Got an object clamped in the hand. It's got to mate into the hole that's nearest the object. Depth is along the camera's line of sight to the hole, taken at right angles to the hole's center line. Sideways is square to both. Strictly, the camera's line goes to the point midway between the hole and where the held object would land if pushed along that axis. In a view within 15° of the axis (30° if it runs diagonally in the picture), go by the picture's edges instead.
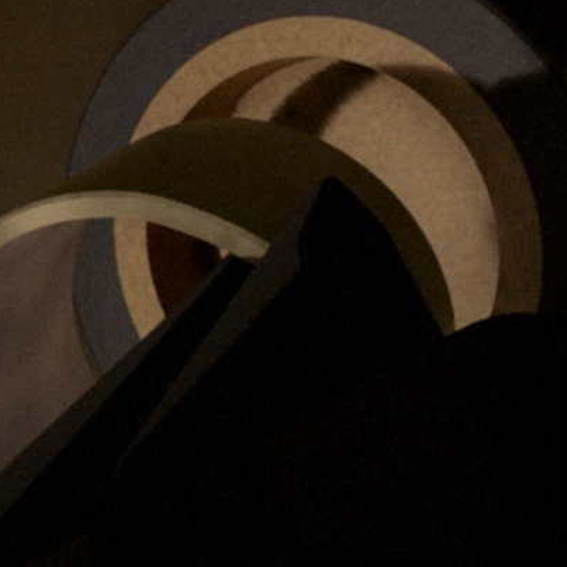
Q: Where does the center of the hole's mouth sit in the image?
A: (309, 244)

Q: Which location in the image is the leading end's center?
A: (244, 322)

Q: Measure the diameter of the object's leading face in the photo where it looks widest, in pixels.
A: 426 px

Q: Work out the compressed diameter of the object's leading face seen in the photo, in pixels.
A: 367 px

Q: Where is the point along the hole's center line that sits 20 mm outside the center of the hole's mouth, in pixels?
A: (275, 262)

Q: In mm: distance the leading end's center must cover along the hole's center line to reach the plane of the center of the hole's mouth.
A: 33.7 mm

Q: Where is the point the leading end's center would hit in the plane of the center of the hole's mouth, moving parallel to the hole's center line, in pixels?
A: (306, 281)

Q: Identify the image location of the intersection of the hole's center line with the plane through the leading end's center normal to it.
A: (248, 278)

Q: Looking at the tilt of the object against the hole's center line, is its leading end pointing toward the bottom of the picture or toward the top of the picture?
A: Up

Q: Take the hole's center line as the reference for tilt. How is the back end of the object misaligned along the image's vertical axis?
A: Tilted down

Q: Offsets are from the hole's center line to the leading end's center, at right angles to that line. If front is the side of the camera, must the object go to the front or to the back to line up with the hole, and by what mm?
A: To the front, 5.6 mm.
